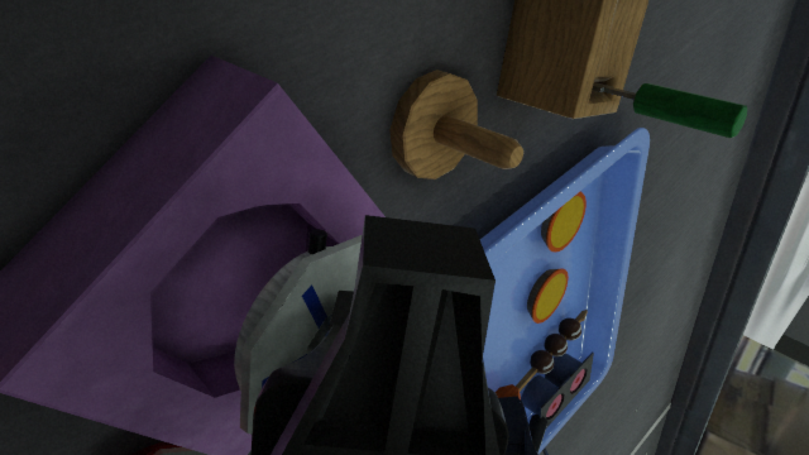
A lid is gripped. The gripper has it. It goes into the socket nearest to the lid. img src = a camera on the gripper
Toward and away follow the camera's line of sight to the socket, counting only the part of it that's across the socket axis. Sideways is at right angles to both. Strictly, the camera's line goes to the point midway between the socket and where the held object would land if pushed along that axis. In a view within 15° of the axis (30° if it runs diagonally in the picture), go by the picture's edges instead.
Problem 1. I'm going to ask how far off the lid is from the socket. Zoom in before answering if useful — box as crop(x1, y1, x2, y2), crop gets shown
crop(0, 5, 450, 455)
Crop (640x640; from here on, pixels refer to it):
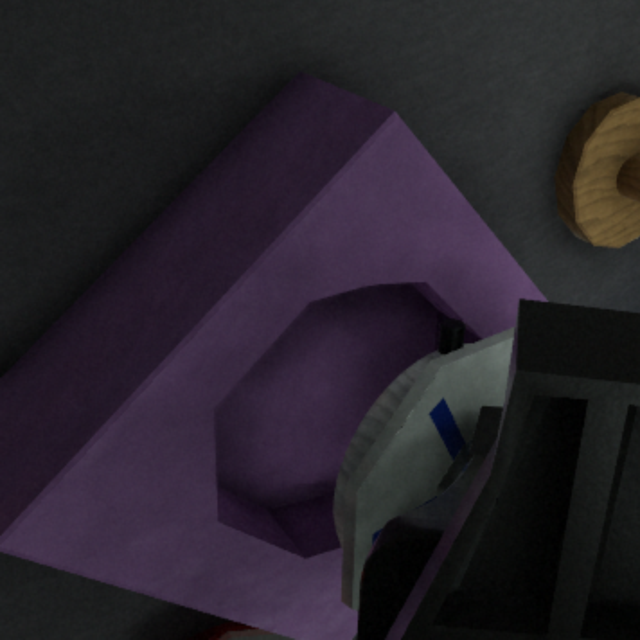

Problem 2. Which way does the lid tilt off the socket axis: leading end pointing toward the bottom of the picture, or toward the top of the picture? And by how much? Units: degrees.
Down, 9 degrees

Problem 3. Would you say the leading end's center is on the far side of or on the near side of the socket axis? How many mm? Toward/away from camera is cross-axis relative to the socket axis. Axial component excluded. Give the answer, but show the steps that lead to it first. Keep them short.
Leading end at [429, 454], socket at [364, 423]
Gap along the axis ≈ 18.4 mm
Pushed straight in, it lands at [391, 420]
Its miss has a component of 18.2 px to the far side
Scale that way ≈ 2.62 px/mm
Offset = 18.2 / 2.62 = 6.9 mm
=> Far side, 6.9 mm

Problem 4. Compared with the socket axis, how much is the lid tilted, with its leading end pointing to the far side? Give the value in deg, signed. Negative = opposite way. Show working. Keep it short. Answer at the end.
Leading end at [429, 454]
10 mm back along its center line: [456, 470]
If it were straight, that would be at [451, 473]
The difference has a component of 2.9 px to the far side
At about 2.47 px/mm, that's 2.9 / 2.47 = 1.2 mm
Its tail end leans asin(1.2 / 10) = 7° that way, so its leading end points to the near side
=> -7
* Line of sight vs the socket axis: 44 degrees
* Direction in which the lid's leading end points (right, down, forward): [-0.80, -0.34, 0.49]
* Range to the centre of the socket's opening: 21.8 cm
